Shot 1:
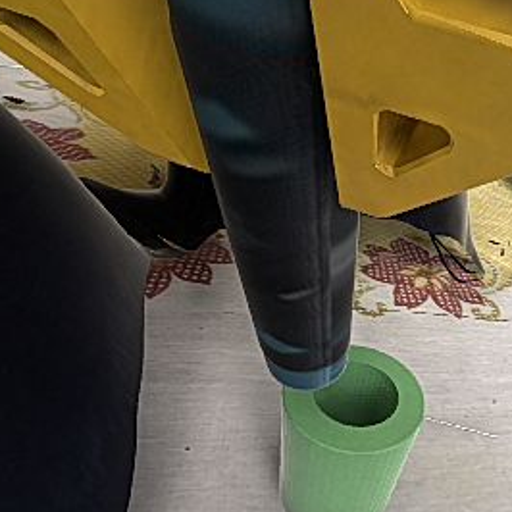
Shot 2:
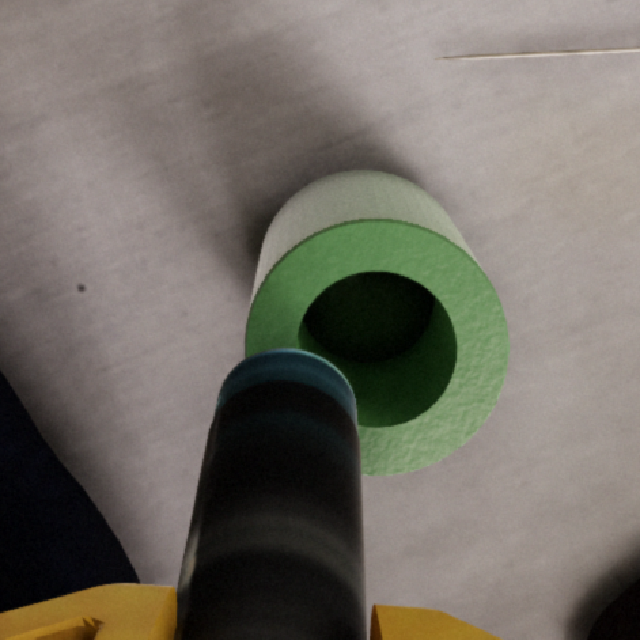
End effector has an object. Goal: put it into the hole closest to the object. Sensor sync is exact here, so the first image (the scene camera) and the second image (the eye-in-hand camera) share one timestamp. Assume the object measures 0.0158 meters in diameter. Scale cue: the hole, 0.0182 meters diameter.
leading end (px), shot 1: [307, 356]
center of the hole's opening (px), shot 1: [356, 392]
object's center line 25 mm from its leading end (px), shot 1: [297, 252]
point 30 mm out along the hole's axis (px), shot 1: [384, 266]
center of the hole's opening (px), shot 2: [376, 349]
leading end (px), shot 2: [286, 408]
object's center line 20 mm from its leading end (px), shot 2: [276, 533]
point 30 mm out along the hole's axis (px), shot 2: [394, 449]
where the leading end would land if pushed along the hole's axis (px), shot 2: [288, 380]
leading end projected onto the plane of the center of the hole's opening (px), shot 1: [304, 390]
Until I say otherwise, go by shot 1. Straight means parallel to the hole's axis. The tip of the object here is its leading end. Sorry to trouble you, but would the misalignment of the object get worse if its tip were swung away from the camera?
Yes
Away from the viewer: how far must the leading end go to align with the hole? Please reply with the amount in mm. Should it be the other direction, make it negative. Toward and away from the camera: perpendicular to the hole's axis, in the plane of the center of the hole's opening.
1
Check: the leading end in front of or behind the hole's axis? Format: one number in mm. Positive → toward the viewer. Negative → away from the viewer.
1
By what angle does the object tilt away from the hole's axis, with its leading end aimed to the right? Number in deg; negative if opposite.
4
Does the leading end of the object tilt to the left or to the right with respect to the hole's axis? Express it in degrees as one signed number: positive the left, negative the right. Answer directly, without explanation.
-4
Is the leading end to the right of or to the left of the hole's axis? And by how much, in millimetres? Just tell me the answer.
left, 11 mm
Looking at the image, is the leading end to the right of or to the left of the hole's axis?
left
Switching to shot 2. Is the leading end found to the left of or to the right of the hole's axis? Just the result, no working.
left
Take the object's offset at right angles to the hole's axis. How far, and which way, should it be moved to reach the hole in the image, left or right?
10 mm right
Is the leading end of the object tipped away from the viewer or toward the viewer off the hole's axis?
toward
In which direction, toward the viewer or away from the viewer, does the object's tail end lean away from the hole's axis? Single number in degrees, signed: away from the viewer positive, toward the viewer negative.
14
